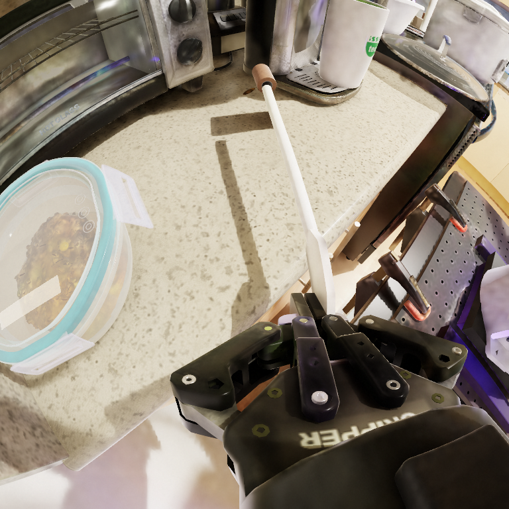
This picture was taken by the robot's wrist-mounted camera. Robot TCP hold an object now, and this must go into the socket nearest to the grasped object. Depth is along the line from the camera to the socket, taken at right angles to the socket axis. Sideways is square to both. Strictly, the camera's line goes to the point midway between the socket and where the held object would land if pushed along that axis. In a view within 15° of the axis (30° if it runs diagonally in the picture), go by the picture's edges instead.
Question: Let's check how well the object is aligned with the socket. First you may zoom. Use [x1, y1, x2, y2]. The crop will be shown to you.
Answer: [220, 40, 320, 140]
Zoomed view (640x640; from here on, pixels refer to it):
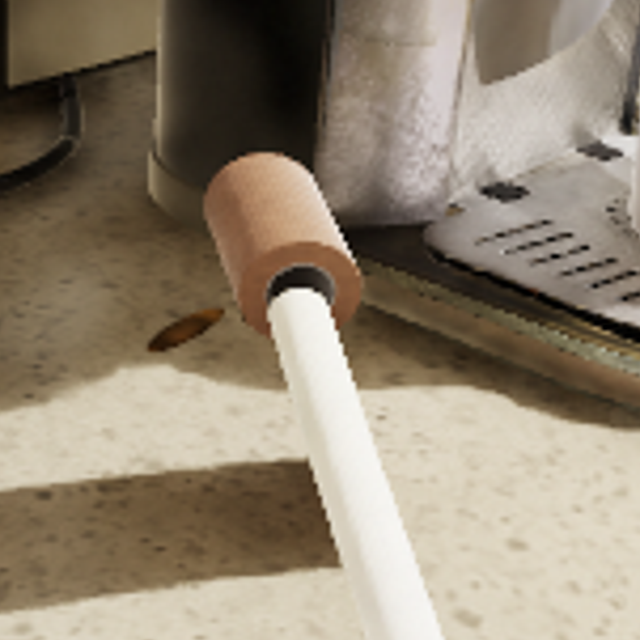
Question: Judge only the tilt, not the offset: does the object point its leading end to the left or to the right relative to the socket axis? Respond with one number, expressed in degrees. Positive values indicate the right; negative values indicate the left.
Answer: 4
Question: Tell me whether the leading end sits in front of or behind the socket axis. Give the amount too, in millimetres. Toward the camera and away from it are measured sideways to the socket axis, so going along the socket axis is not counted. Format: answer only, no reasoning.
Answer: in front, 3.2 mm
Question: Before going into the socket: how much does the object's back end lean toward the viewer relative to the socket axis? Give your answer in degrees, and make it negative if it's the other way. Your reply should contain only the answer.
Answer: -5
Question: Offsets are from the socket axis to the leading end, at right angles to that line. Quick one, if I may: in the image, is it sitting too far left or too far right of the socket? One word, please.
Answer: left
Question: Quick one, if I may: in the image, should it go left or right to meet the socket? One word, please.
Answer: right
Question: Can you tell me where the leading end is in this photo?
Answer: (296, 307)
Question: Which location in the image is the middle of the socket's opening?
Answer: (300, 293)
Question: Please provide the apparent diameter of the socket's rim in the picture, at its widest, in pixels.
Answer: 66 px
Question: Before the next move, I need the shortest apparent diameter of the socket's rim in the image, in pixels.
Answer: 53 px
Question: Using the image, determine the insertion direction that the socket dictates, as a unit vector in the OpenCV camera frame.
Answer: [-0.15, -0.90, 0.41]
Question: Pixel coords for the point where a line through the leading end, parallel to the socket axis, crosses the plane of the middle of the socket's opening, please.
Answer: (286, 282)
